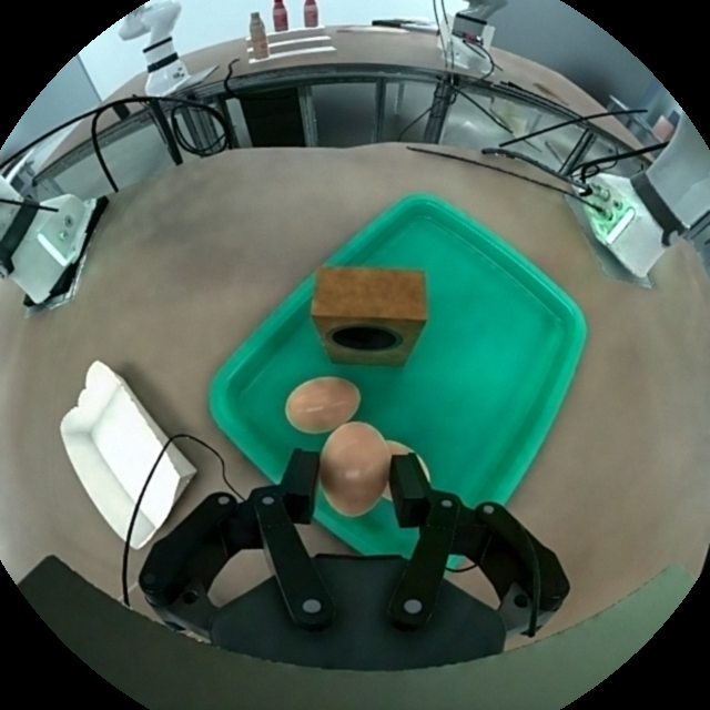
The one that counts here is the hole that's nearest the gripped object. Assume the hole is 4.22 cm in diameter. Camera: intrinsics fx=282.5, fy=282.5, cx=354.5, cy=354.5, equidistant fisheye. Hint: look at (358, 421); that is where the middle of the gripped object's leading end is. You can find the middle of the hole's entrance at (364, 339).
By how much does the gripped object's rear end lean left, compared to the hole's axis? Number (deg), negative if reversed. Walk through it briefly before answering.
Leading end at (358, 421)
50 mm back along its center line: (352, 500)
If it were straight, that would be at (353, 503)
The difference has a component of 1.9 px left
At about 1.66 px/mm, that's 1.9 / 1.66 = 1.1 mm
Its rear end leans asin(1.1 / 50) = 1° that way, so its leading end points right
=> 1

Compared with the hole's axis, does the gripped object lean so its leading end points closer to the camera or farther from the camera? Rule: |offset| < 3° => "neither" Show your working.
If it were straight, the gripped object would be seen about 87° from end-on
It's seen about 93° from end-on
Its rear end leans 93 - 87 = 6° farther from the camera, so its leading end points closer to the camera
=> Closer

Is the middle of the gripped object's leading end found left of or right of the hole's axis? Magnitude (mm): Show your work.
Leading end at (358, 421), hole at (364, 339)
Gap along the axis ≈ 53.4 mm
Pushed straight in, it lands at (363, 338)
Its miss has a component of 1.2 px left
Scale that way ≈ 1.54 px/mm
Offset = 1.2 / 1.54 = 0.8 mm
=> 0.8 mm left
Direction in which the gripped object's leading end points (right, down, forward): [0.08, -0.98, 0.18]
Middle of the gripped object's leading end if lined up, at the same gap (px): (359, 422)
